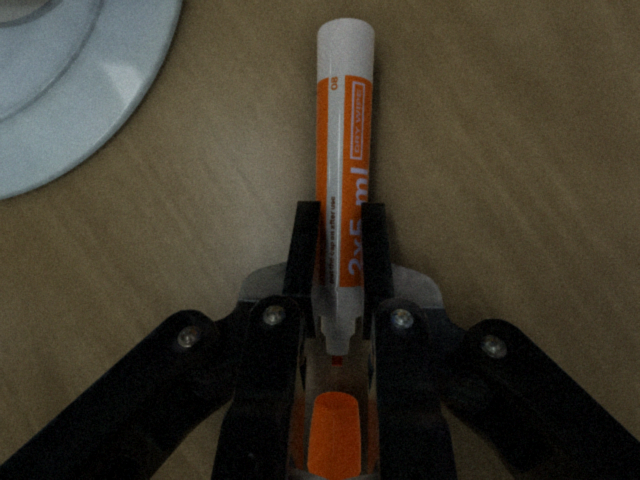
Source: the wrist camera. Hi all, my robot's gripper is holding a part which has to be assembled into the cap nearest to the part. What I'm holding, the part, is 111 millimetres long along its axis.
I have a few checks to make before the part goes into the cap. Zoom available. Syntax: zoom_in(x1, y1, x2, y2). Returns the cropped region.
zoom_in(230, 240, 440, 450)
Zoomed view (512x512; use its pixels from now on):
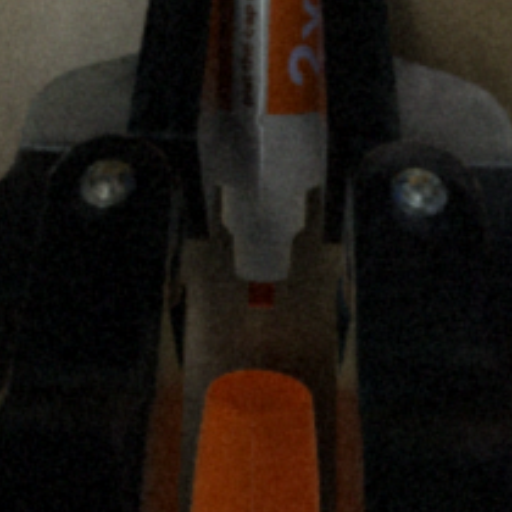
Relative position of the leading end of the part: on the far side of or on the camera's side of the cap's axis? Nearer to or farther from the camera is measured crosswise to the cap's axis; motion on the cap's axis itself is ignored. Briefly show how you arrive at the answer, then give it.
Leading end at (260,311), cap at (259,392)
Gap along the axis ≈ 12.1 mm
Pushed straight in, it lands at (257,398)
Its miss has a component of 6.0 px towards the camera
Scale that way ≈ 3.32 px/mm
Offset = 6.0 / 3.32 = 1.8 mm
So: camera's side
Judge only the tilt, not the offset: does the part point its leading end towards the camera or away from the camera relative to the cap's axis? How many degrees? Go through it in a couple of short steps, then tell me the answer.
If it were straight, the part would be seen about 70° from end-on
It's seen about 67° from end-on
Its tail end leans 70 - 67 = 3° towards the camera, so its leading end points away from the camera
So: away, 3°
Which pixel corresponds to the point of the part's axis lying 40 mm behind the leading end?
(268,26)
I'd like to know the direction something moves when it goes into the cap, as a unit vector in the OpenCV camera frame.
[-0.04, 1.00, 0.01]
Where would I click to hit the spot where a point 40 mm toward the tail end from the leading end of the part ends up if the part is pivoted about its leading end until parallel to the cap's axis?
(271,26)
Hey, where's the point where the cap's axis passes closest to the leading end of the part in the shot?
(262,307)
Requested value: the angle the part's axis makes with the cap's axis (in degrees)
2°
